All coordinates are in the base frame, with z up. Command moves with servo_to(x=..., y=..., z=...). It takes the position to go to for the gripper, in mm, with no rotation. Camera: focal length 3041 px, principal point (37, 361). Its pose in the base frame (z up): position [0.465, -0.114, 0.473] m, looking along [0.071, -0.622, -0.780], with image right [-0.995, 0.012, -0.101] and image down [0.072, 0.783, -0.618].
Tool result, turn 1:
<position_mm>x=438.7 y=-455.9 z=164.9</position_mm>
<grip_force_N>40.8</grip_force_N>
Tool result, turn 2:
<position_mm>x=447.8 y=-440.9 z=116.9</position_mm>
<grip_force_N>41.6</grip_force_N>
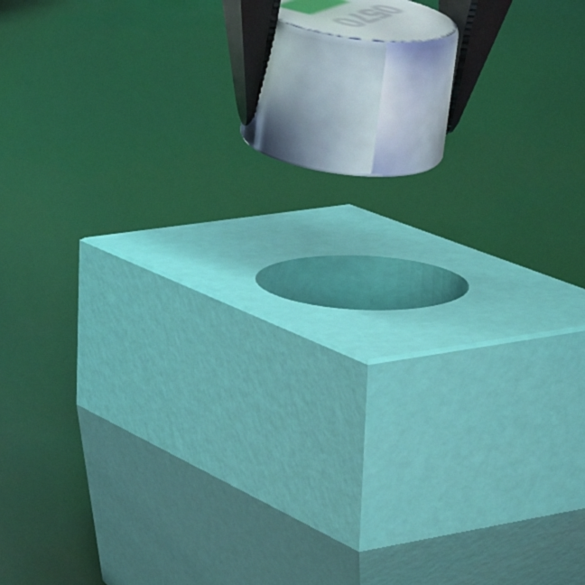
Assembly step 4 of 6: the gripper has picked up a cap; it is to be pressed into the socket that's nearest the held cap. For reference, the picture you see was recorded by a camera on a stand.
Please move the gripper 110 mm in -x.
servo_to(x=337.8, y=-440.9, z=116.9)

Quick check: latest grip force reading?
41.6 N

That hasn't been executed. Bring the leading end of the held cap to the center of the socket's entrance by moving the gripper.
servo_to(x=445.5, y=-433.2, z=92.0)
